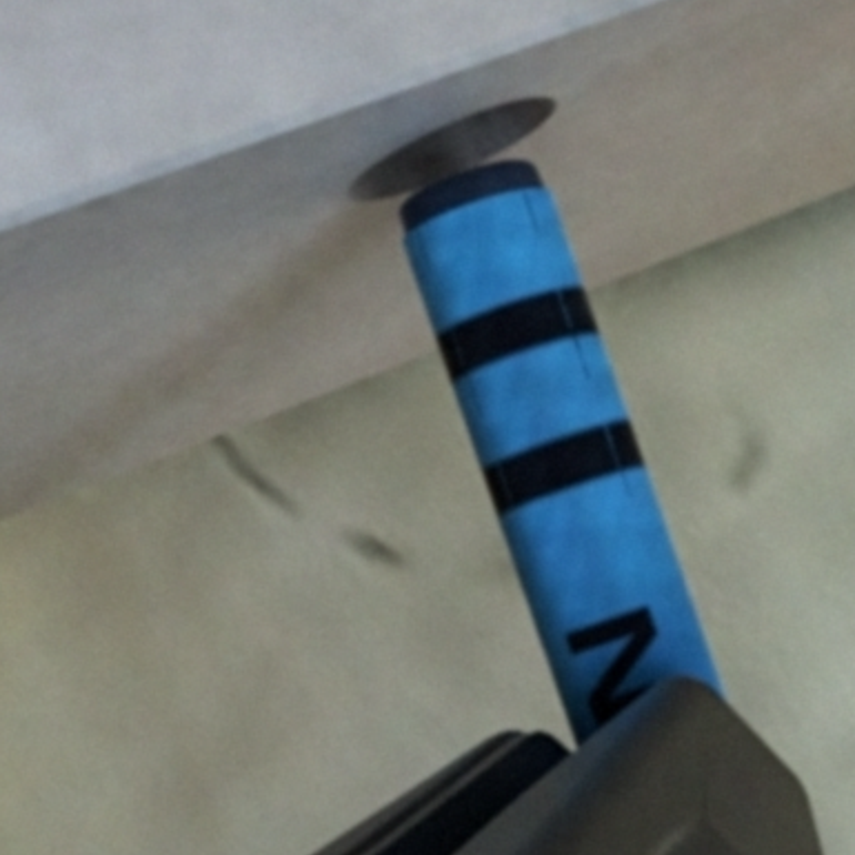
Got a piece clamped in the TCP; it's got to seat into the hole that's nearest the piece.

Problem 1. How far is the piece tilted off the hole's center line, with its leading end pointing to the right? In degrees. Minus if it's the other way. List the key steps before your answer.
Leading end at (464, 183)
20 mm back along its center line: (595, 559)
If it were straight, that would be at (628, 546)
The difference has a component of 36.2 px to the left
At about 19.94 px/mm, that's 36.2 / 19.94 = 1.8 mm
Its rear end leans asin(1.8 / 20) = 5° that way, so its leading end points to the right
Answer: 5
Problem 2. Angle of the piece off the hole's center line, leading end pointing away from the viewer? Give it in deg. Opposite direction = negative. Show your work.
If it were straight, the piece would be seen about 79° from end-on
It's seen about 79° from end-on
Its rear end leans 79 - 79 = 0°
Answer: 0
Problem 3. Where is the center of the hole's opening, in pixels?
(452, 150)
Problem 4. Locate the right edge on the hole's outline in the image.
(556, 102)
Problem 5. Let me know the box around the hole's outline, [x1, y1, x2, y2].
[346, 97, 556, 201]
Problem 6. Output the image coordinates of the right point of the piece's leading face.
(534, 159)
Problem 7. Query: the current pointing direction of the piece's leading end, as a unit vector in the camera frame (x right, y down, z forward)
[-0.33, -0.94, 0.01]
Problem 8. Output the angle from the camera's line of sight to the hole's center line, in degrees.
78 degrees
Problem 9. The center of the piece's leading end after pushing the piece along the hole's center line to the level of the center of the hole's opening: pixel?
(449, 148)
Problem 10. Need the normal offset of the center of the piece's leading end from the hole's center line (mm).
0.6 mm
